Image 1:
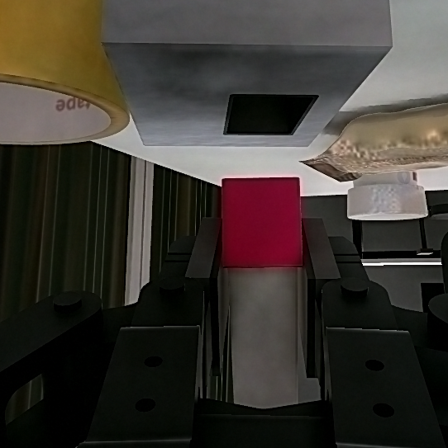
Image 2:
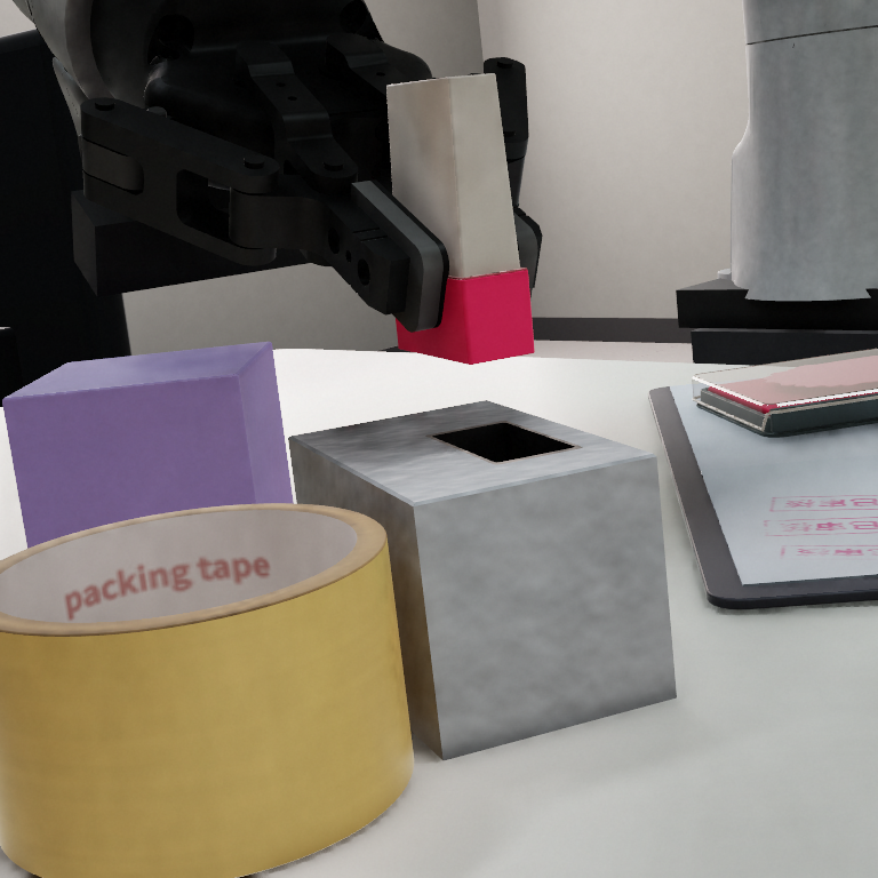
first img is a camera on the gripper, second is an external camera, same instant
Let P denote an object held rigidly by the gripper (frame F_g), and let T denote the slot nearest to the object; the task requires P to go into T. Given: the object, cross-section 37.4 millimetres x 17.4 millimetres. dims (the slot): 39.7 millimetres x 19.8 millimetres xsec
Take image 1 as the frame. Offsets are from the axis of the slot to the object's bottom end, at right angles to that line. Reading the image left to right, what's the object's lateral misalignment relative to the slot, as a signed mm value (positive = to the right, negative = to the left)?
-1.6 mm
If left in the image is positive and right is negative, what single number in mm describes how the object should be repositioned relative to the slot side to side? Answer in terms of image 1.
-1.6 mm
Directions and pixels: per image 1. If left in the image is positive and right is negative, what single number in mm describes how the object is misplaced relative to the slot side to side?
+1.6 mm
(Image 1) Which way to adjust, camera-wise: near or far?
Far.
